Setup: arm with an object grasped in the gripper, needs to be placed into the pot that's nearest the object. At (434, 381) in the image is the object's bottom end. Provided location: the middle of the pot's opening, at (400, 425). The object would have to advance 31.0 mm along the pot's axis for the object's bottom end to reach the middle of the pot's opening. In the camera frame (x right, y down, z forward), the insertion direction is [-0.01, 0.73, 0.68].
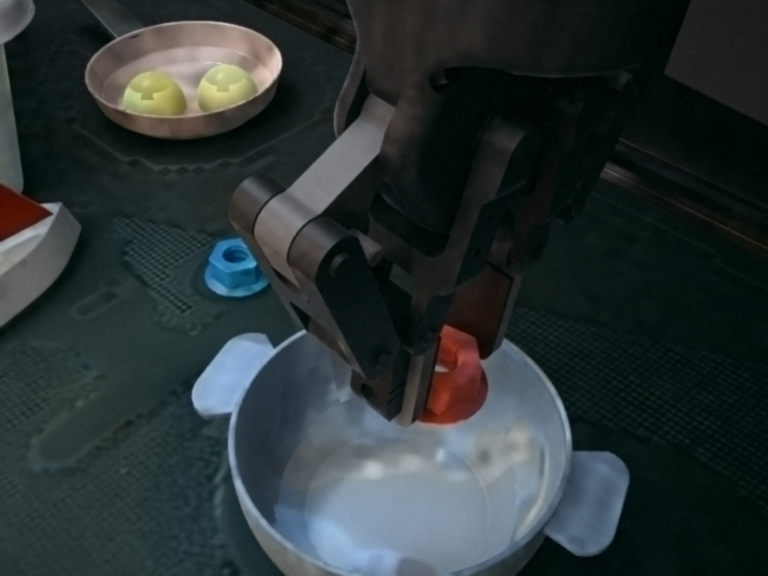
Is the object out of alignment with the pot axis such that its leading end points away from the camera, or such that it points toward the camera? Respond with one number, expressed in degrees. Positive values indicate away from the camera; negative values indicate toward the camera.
3
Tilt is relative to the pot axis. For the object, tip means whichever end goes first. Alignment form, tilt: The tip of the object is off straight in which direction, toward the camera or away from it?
The tip is off straight by 3° away from the camera.
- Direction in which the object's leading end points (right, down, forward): [-0.10, 0.69, 0.72]
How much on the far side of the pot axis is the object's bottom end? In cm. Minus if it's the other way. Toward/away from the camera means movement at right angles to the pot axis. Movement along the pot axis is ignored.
-0.63
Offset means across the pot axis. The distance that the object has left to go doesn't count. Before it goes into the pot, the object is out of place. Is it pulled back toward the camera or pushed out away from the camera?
Pulled back
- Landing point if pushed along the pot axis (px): (429, 442)
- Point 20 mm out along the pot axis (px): (401, 386)
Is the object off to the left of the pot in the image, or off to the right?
It's off to the right.
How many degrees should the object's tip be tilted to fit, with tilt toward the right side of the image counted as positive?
5°
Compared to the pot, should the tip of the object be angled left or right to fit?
Right.
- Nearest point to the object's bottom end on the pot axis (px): (402, 364)
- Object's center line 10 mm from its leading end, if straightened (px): (436, 359)
